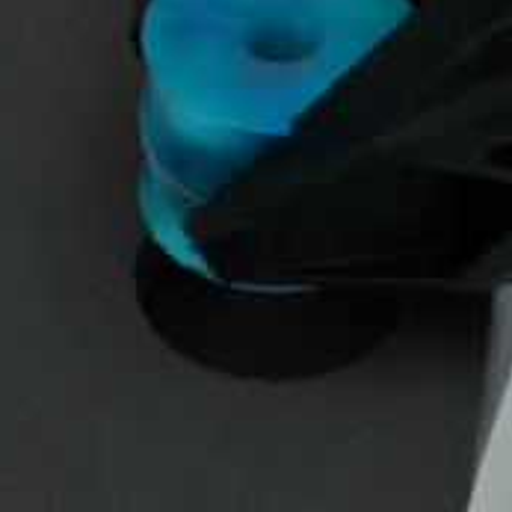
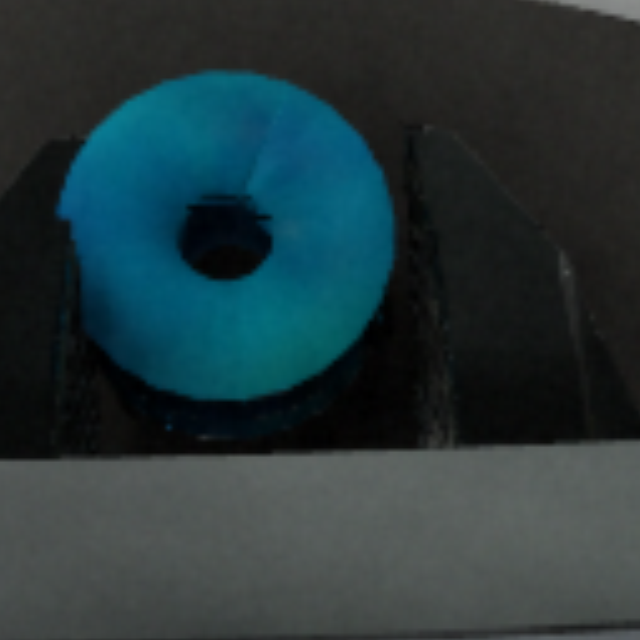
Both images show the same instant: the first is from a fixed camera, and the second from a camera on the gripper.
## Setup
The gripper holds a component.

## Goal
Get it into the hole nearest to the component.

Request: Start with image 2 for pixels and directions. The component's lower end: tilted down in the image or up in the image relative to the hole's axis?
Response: up
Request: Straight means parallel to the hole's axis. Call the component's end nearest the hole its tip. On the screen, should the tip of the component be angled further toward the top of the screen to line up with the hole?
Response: No
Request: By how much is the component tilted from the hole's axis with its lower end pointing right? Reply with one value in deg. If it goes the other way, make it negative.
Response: -4
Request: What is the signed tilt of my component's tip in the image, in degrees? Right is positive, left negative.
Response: -4°
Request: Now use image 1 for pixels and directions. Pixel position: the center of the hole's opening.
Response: (273, 273)
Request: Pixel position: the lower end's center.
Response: (275, 194)
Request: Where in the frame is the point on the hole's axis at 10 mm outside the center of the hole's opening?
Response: (273, 186)
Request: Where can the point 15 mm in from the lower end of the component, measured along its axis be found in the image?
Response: (280, 48)
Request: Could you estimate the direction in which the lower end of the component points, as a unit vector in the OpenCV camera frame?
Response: [-0.03, 0.73, 0.68]
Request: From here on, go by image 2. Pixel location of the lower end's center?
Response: (230, 288)
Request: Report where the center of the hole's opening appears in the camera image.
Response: (243, 319)
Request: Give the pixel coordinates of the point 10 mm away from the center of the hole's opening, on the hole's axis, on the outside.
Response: (230, 284)
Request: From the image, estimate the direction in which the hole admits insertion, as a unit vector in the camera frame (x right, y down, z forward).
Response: [0.05, 0.35, 0.93]
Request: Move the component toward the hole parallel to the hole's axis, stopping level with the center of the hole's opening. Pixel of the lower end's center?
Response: (242, 320)
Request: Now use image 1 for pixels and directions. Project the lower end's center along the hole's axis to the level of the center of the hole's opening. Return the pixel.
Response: (275, 274)
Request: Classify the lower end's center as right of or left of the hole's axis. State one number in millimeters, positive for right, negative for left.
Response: 0
